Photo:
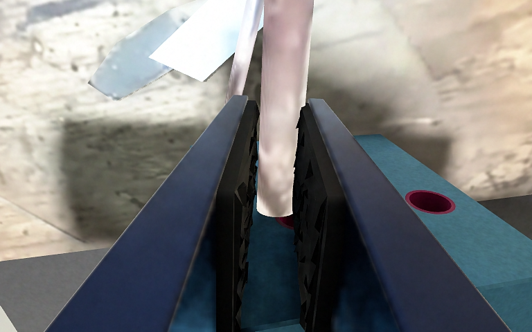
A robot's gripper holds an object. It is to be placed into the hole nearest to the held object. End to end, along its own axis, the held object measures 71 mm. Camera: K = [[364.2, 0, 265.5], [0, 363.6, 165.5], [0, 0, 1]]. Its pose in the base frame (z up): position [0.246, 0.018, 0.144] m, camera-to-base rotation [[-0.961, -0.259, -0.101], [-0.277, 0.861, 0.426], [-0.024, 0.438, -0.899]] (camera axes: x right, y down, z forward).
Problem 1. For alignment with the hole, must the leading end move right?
yes
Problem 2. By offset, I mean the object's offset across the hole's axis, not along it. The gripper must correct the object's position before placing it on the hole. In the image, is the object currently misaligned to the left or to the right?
To the left
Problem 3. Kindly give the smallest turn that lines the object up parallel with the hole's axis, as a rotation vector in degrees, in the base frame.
[-4, -1, 0]
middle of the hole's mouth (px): (300, 216)
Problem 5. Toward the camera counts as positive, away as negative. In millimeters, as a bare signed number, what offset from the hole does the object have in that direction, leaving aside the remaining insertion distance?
1
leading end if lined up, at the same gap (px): (301, 208)
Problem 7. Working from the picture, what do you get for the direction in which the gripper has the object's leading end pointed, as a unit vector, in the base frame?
[-0.24, 0.97, 0.07]
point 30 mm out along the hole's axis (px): (311, 104)
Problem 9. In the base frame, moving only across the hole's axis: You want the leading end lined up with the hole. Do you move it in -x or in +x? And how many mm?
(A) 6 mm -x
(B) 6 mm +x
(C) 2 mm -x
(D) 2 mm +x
A
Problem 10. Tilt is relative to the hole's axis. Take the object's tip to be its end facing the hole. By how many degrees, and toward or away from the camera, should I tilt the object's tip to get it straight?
4 degrees, away from the camera.
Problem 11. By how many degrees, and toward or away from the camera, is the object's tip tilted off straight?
4 degrees, toward the camera.
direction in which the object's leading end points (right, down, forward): [-0.04, 0.93, 0.37]
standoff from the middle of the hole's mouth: 2 mm
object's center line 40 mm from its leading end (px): (286, 44)
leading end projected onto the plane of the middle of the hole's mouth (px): (276, 216)
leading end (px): (276, 208)
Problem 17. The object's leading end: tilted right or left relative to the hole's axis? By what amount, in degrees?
0 degrees
